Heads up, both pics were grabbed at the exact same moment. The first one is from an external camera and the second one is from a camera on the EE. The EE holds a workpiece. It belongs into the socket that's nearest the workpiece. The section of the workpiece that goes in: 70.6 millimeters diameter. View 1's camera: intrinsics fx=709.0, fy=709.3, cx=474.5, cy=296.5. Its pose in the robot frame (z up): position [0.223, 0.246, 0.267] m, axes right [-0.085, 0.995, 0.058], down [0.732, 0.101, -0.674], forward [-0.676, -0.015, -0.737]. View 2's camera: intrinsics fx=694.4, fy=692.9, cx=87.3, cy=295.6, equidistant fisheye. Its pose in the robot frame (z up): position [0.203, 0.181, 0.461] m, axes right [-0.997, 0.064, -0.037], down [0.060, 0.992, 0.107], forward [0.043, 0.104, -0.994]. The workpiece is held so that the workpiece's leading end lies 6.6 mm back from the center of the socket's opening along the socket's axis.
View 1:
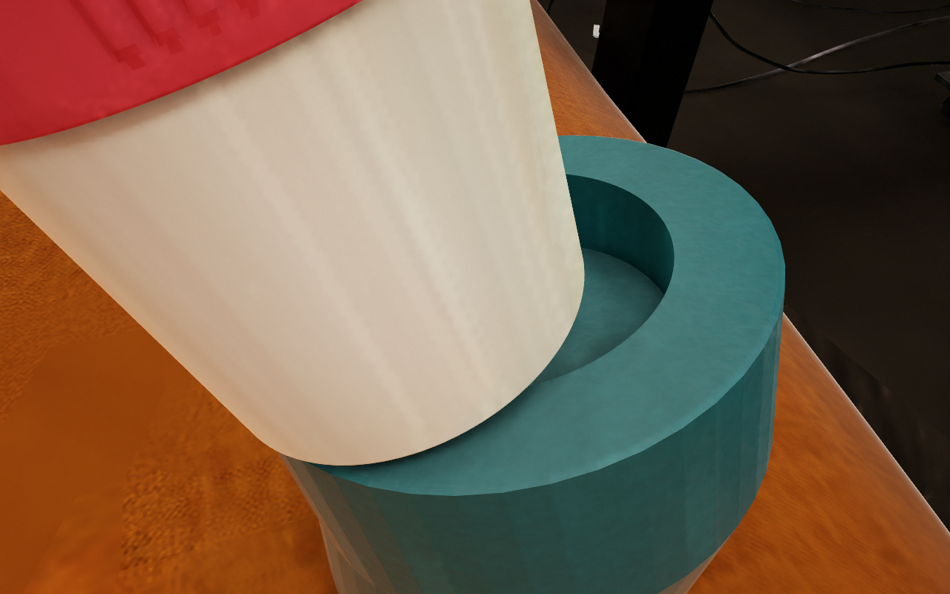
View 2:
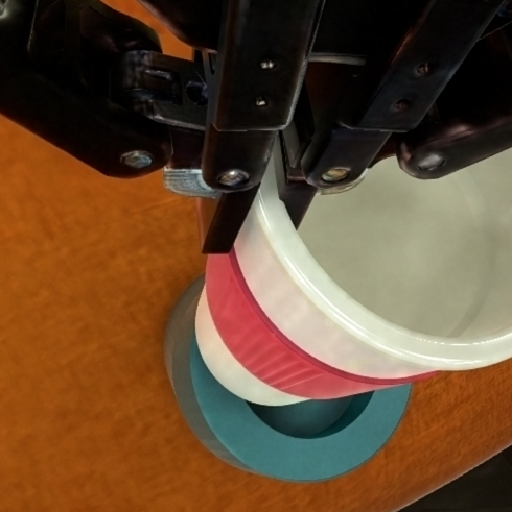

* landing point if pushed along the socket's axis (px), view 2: (267, 329)
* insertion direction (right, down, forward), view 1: [0.21, 0.76, 0.62]
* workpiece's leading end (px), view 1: (403, 307)
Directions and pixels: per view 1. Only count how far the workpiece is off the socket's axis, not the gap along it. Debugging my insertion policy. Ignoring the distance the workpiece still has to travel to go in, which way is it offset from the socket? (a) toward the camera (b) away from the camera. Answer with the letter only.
a
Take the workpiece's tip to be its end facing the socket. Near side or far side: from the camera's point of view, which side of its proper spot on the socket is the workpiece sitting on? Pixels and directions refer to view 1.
Near side
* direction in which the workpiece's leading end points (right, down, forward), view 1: [0.31, 0.69, 0.65]
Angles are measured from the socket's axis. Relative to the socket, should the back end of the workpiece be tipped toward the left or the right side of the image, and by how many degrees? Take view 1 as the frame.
Toward the right side, 7 degrees
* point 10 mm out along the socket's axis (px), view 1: (484, 225)
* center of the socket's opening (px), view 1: (494, 264)
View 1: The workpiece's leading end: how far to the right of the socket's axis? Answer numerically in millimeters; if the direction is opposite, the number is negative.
-19.5
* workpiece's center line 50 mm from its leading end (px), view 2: (304, 296)
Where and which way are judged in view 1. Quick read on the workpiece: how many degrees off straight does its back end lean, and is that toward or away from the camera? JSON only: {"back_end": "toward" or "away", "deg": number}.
{"back_end": "toward", "deg": 2}
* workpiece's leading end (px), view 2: (272, 327)
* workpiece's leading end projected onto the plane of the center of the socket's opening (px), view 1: (412, 333)
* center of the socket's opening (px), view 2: (309, 359)
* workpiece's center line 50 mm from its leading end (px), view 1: (268, 61)
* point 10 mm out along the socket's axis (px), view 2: (318, 356)
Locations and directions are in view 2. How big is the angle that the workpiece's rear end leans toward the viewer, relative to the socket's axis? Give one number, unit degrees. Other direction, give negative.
3
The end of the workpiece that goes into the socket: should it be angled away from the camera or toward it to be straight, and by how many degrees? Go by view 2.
Toward the camera, 3°
